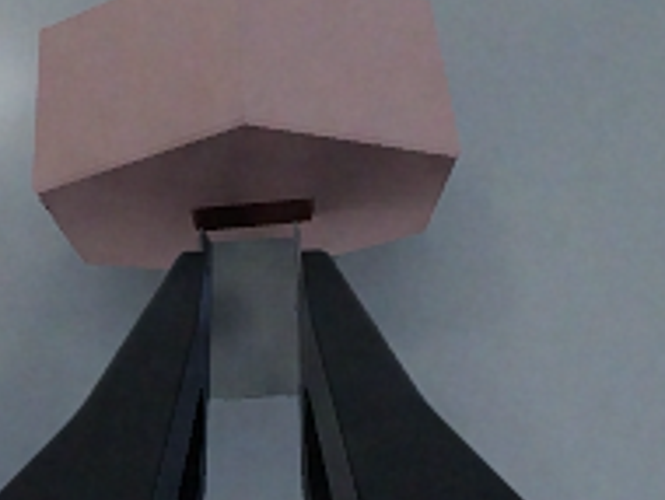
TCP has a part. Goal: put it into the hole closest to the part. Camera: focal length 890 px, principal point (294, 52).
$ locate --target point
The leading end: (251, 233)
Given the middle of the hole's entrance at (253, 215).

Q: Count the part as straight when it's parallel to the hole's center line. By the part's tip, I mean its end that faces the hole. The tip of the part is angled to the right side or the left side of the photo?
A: It is angled to the right side.
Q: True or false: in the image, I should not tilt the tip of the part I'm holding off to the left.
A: False
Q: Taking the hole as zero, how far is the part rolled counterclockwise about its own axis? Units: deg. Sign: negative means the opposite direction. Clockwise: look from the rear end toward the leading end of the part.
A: 7
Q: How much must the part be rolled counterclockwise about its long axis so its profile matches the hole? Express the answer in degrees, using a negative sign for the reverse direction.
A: -7
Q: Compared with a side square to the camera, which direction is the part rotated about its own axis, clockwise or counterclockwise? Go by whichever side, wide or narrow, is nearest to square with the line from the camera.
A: counterclockwise
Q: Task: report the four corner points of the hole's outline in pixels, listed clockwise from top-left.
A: (189, 208), (314, 197), (312, 221), (195, 232)
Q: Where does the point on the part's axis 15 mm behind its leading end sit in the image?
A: (252, 354)
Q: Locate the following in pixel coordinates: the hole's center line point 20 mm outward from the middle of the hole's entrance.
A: (266, 377)
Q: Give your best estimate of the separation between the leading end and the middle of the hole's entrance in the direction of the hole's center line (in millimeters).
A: 2 mm
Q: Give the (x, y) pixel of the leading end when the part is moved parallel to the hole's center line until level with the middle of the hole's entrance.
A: (249, 215)
